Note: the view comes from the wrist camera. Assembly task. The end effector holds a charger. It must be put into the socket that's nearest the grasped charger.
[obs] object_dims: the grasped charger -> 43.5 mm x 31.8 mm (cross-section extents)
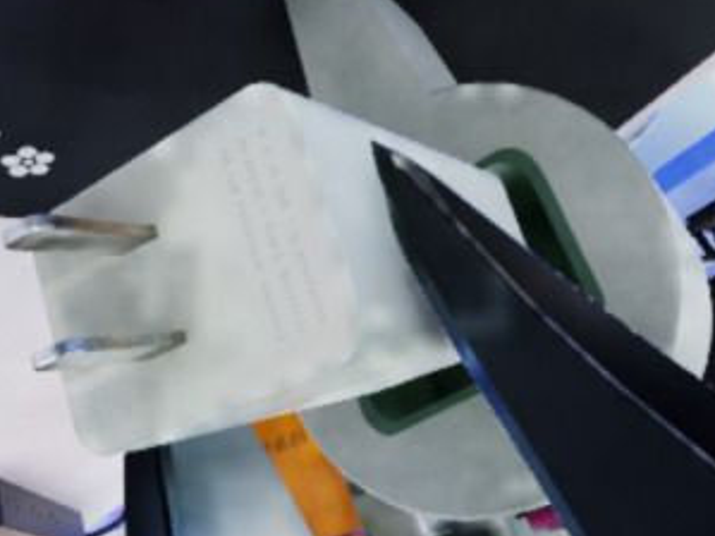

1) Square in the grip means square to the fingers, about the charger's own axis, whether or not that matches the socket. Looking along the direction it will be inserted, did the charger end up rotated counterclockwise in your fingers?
No
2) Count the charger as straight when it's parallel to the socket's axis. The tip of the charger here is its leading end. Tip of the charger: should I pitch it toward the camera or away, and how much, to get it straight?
Toward, 4°
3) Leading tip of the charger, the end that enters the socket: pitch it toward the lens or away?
Toward the lens
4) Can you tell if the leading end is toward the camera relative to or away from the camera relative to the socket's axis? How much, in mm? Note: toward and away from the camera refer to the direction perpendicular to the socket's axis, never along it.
0 mm
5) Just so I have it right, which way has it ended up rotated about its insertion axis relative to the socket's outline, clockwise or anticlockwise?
Clockwise
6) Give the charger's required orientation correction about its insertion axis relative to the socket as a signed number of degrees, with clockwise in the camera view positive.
-7°
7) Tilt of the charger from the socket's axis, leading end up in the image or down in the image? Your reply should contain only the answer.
up
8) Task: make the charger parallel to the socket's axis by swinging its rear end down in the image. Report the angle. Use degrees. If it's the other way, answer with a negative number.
-7
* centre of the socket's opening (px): x=446, y=292
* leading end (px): x=423, y=285
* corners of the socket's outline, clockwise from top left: x=322, y=269, x=514, y=149, x=601, y=320, x=380, y=429
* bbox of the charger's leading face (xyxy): [309, 160, 560, 399]
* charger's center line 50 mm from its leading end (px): x=262, y=282
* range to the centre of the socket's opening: 15.0 cm
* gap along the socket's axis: 9 mm
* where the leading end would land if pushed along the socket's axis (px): x=444, y=292
